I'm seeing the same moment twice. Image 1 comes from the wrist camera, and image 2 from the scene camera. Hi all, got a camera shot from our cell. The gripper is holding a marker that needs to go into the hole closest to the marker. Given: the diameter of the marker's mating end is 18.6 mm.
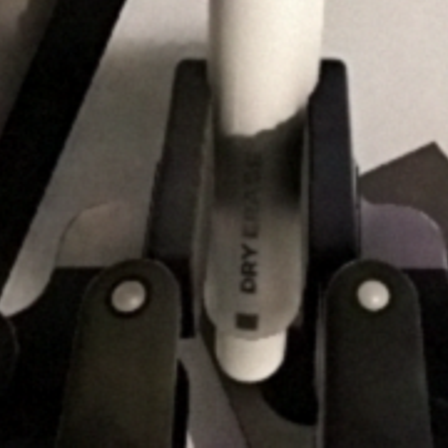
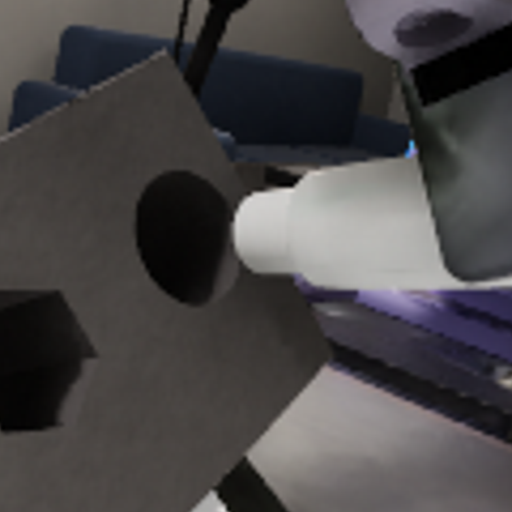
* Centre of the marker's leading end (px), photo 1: (250, 352)
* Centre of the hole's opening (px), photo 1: (310, 364)
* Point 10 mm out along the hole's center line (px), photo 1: (312, 335)
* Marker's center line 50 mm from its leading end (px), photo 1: (259, 142)
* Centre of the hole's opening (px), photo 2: (190, 237)
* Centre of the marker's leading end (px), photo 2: (259, 233)
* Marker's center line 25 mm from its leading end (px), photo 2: (382, 224)
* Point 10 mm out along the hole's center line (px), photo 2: (233, 222)
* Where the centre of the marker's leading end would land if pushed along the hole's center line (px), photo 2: (243, 238)
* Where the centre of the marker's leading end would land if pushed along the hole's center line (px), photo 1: (250, 362)
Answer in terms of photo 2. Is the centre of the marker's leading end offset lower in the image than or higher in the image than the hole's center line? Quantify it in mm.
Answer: Lower, 3 mm
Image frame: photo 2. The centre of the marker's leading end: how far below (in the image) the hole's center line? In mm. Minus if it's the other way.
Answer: 3
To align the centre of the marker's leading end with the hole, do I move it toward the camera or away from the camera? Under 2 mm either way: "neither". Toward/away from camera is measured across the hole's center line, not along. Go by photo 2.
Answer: Toward
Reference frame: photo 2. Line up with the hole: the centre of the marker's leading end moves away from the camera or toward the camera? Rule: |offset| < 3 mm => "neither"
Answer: Toward
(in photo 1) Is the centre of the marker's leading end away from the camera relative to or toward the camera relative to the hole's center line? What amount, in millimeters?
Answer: 0 mm
